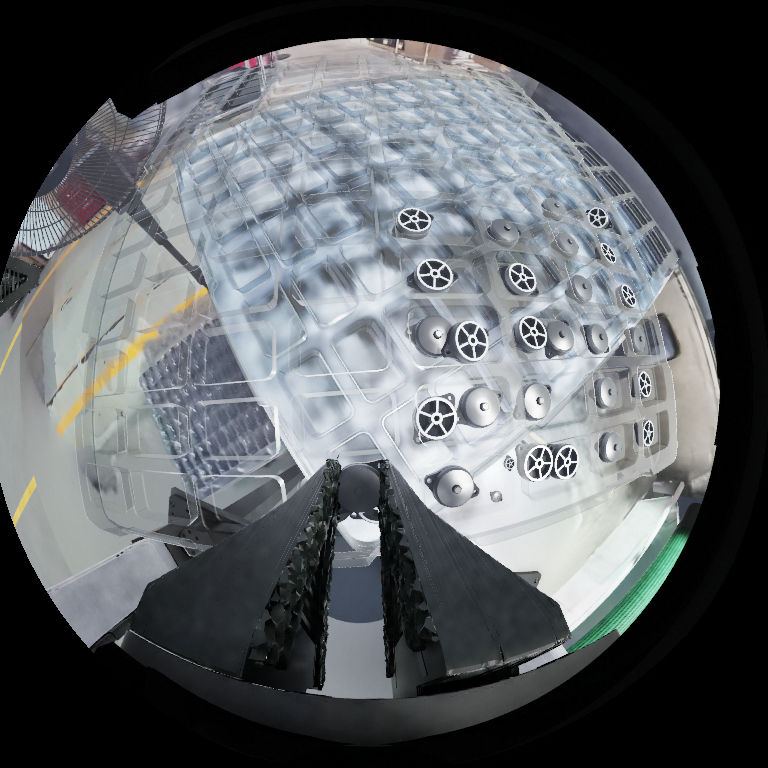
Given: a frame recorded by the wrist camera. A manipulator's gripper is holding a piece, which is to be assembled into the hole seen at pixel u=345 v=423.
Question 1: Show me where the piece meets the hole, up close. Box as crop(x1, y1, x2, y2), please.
crop(210, 390, 480, 660)
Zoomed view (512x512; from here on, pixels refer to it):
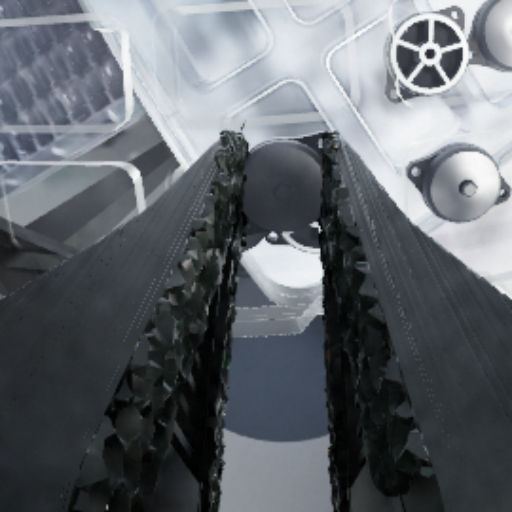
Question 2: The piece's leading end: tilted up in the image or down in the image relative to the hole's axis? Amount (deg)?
down, 2 deg
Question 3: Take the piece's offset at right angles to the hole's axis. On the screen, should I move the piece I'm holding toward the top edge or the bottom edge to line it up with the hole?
top
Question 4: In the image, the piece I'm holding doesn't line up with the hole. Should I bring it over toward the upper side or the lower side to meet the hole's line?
upper
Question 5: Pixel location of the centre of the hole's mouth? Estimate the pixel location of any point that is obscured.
[256, 63]
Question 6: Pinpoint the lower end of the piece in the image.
[283, 182]
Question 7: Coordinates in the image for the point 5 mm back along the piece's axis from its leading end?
[283, 188]
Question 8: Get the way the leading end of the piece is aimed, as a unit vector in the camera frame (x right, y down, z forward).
[-0.08, 0.16, 0.98]
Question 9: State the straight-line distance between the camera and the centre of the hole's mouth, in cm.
10.7 cm
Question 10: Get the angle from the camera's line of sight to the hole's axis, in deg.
4 deg
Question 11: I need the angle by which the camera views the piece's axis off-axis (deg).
12 deg
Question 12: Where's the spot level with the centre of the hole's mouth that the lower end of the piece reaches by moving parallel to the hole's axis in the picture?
[283, 179]
